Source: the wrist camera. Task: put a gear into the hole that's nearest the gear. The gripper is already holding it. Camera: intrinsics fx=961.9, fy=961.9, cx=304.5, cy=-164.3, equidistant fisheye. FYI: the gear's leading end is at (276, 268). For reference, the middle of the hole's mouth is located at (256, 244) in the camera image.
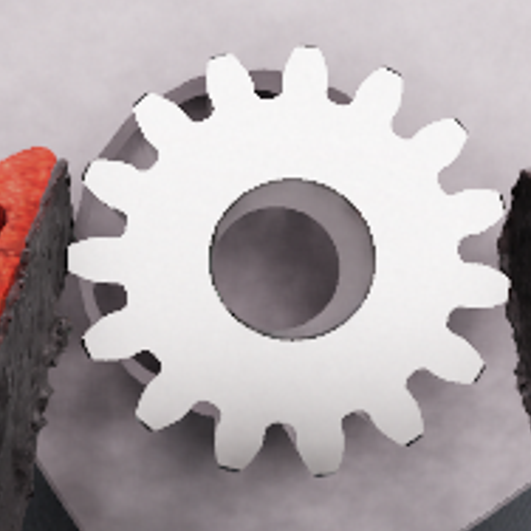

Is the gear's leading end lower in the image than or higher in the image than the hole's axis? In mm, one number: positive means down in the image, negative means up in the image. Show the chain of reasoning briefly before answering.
Leading end at (276, 268), hole at (256, 244)
Gap along the axis ≈ 5.6 mm
Pushed straight in, it lands at (271, 267)
Its miss has a component of 22.9 px down in the image
Scale that way ≈ 7.84 px/mm
Offset = 22.9 / 7.84 = 2.9 mm
Answer: 2.9

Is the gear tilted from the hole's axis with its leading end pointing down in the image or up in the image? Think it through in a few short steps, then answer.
Leading end at (276, 268)
20 mm back along its center line: (288, 261)
If it were straight, that would be at (295, 270)
The difference has a component of 8.8 px up in the image
At about 9.89 px/mm, that's 8.8 / 9.89 = 0.9 mm
Its back end leans asin(0.9 / 20) = 3° that way, so its leading end points down in the image
Answer: down

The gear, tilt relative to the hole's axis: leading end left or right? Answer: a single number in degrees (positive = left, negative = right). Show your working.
Leading end at (276, 268)
20 mm back along its center line: (288, 261)
If it were straight, that would be at (295, 270)
The difference has a component of 7.3 px left
At about 10.16 px/mm, that's 7.3 / 10.16 = 0.7 mm
Its back end leans asin(0.7 / 20) = 2° that way, so its leading end points right
Answer: -2

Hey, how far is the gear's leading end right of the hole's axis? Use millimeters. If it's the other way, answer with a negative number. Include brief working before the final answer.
Leading end at (276, 268), hole at (256, 244)
Gap along the axis ≈ 5.6 mm
Pushed straight in, it lands at (271, 267)
Its miss has a component of 15.6 px right
Scale that way ≈ 8.07 px/mm
Offset = 15.6 / 8.07 = 1.9 mm
Answer: 1.9

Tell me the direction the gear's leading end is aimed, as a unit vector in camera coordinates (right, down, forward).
[-0.09, 0.46, 0.88]

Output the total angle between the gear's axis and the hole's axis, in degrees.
3
